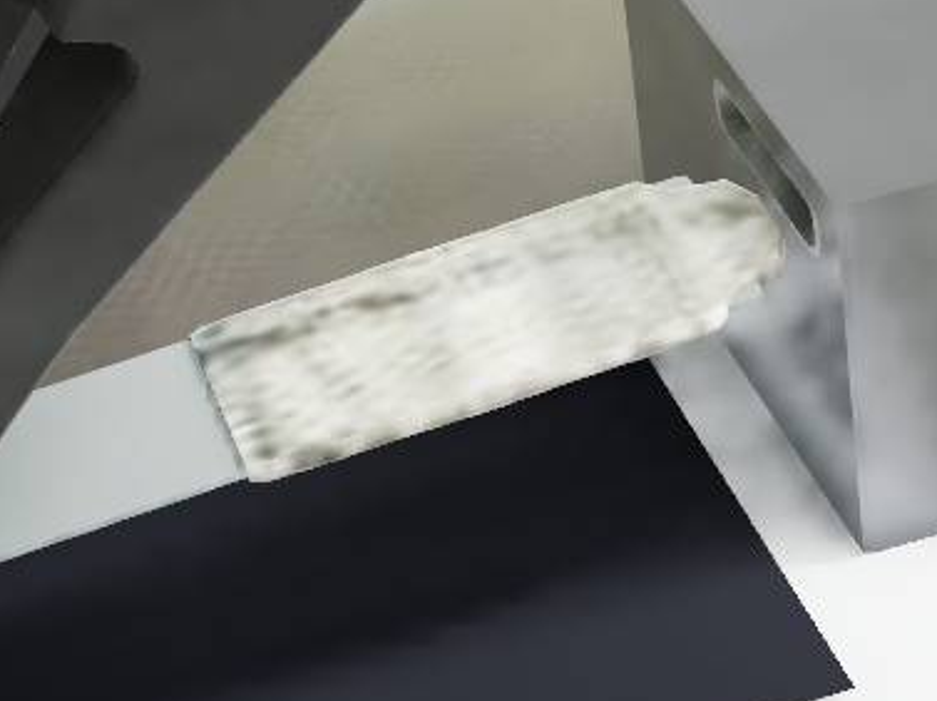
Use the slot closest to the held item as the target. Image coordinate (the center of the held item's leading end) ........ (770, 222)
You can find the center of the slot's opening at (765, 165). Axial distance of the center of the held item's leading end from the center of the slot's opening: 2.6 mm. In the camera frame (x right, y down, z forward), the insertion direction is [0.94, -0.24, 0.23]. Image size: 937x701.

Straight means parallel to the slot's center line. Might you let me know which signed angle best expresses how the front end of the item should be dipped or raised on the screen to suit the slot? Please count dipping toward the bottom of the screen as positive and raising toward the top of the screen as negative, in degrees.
+3.7°

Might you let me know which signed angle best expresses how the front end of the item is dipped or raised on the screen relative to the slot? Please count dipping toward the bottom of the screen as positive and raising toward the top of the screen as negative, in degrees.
-3.7°

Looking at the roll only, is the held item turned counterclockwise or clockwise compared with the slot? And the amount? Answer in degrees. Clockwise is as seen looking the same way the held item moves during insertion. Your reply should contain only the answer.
3.3° clockwise

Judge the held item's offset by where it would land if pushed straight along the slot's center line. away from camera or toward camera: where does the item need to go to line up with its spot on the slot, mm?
away from camera, 7 mm

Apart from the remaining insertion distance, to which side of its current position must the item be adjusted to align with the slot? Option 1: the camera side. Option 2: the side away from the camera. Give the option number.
2

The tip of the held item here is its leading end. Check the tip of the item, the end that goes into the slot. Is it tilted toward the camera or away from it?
Toward the camera

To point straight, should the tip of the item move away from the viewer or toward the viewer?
away

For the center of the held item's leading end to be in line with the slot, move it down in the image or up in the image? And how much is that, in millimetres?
4 mm up

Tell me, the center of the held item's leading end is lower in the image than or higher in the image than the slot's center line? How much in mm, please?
4 mm lower
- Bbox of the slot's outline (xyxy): [718, 86, 814, 247]
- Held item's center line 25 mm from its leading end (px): (459, 327)
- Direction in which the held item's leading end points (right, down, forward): [0.93, -0.31, 0.19]
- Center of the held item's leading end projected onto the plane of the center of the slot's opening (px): (802, 214)
